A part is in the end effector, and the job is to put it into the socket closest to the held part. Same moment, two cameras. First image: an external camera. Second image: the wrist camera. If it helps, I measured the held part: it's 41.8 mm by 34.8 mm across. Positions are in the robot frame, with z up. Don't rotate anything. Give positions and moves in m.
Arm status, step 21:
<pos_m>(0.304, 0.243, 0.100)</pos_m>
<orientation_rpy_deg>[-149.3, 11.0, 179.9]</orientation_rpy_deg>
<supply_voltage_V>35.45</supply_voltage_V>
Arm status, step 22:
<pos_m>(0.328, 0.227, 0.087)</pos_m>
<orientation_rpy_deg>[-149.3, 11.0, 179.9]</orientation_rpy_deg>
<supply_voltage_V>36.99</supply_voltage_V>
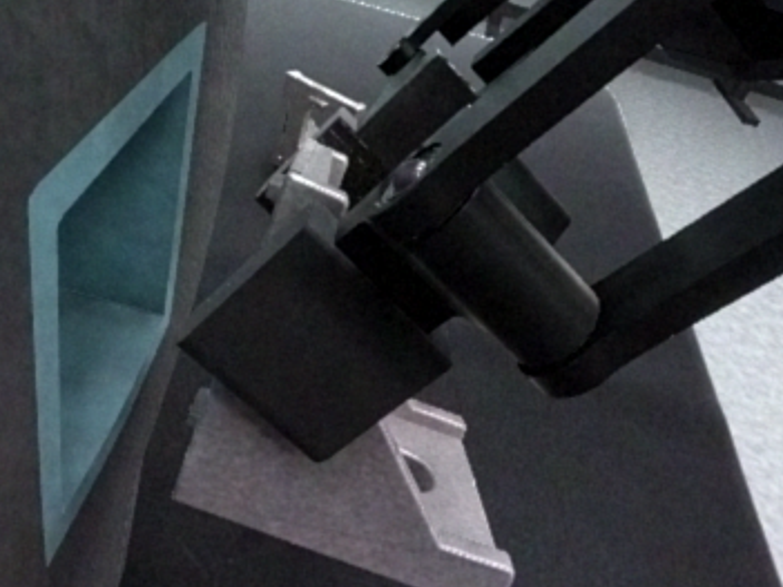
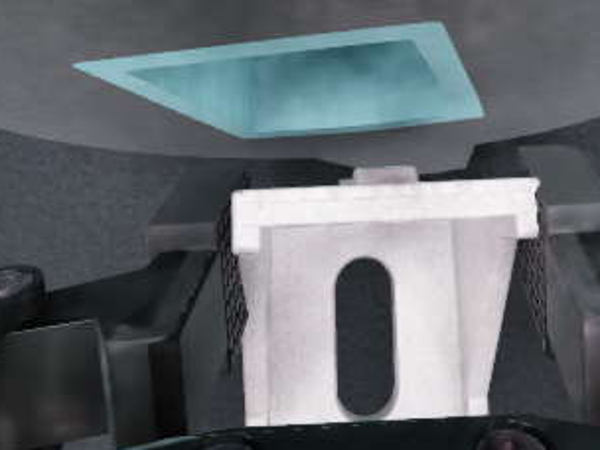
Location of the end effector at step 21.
(0.304, 0.243, 0.100)
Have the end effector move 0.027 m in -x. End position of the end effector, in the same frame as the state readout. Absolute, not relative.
(0.301, 0.227, 0.087)
